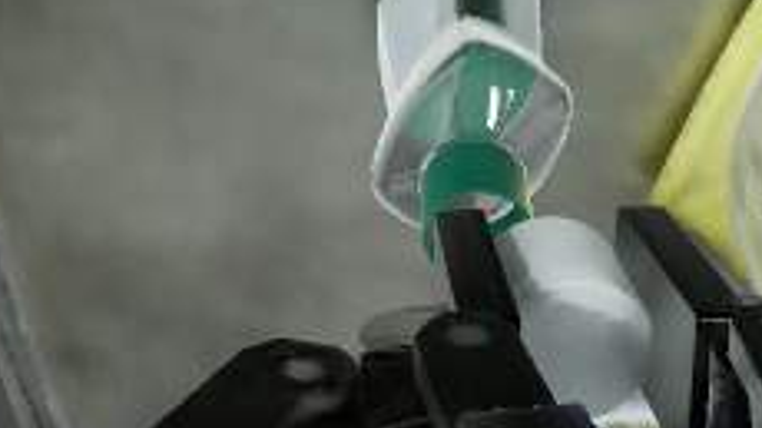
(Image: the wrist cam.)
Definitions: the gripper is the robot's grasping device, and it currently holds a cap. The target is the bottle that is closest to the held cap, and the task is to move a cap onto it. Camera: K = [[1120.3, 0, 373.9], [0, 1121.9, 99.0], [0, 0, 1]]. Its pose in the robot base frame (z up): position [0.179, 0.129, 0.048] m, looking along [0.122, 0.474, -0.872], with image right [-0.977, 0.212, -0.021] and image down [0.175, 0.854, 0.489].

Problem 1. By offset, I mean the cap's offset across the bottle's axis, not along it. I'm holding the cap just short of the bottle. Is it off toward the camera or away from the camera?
It's off toward the camera.
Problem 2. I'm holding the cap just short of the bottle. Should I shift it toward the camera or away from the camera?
I should shift it away from the camera.
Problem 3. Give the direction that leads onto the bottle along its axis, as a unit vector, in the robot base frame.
[0.00, 0.00, -1.00]
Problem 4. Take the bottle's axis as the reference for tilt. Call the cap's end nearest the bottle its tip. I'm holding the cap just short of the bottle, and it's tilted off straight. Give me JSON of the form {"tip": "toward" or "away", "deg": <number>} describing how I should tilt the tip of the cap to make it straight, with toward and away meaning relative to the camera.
{"tip": "toward", "deg": 8}
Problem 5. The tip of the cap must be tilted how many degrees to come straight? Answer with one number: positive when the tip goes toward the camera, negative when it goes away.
+8°
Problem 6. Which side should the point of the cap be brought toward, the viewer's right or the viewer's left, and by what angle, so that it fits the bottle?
The viewer's right, 7°
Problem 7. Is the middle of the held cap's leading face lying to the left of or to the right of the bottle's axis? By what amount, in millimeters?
right, 9 mm
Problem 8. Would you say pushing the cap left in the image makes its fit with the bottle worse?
No
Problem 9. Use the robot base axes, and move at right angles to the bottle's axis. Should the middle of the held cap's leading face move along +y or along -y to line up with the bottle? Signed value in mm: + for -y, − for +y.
-11
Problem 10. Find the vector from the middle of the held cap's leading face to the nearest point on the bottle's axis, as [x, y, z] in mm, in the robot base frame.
[10.0, 11.3, 0.0]
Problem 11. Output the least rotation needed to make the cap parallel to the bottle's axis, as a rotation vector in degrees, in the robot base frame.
[-8, 7, 0]
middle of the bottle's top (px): (478, 236)
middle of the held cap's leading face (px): (544, 285)
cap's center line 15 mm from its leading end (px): (567, 340)
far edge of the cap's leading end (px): (553, 349)
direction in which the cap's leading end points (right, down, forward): [-0.07, -0.35, 0.94]
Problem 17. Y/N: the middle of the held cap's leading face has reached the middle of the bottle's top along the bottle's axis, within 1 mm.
no
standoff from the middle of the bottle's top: 30 mm
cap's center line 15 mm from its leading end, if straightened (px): (556, 354)
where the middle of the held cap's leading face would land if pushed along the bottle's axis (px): (524, 175)
